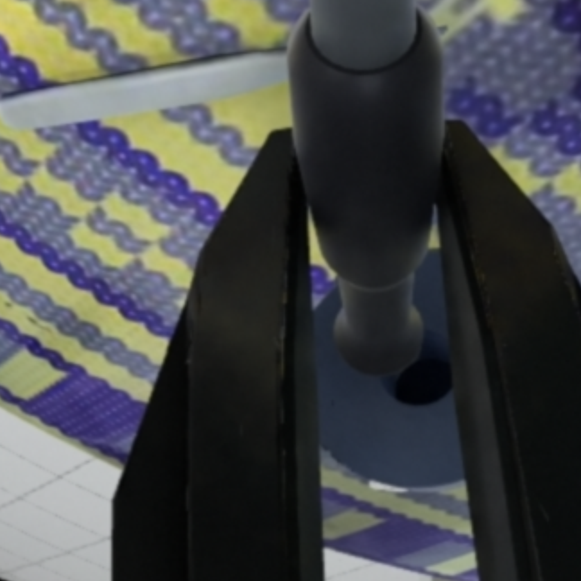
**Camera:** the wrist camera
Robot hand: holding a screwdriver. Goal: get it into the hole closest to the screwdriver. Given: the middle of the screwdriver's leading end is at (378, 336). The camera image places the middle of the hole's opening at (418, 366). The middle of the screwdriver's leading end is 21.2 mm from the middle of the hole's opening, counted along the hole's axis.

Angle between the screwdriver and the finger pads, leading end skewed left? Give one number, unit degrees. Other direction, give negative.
-1
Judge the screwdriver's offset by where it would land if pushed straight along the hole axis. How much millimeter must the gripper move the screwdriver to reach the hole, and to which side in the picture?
5 mm to the right
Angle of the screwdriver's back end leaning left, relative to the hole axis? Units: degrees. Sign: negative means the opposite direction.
-6
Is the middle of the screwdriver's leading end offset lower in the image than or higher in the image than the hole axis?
Higher
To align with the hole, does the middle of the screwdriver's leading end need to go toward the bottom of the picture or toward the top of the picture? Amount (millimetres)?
Down, 2 mm
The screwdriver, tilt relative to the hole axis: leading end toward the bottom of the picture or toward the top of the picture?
Down
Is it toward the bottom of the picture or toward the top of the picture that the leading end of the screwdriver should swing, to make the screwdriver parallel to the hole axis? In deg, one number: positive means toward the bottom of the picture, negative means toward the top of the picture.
-2
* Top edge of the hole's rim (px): (417, 328)
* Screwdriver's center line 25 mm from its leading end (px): (376, 295)
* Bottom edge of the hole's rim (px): (419, 405)
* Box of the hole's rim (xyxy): [377, 328, 460, 405]
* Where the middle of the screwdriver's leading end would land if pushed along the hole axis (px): (392, 358)
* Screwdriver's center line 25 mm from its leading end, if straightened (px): (357, 300)
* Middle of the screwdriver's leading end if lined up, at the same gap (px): (409, 345)
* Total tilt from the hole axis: 7 deg
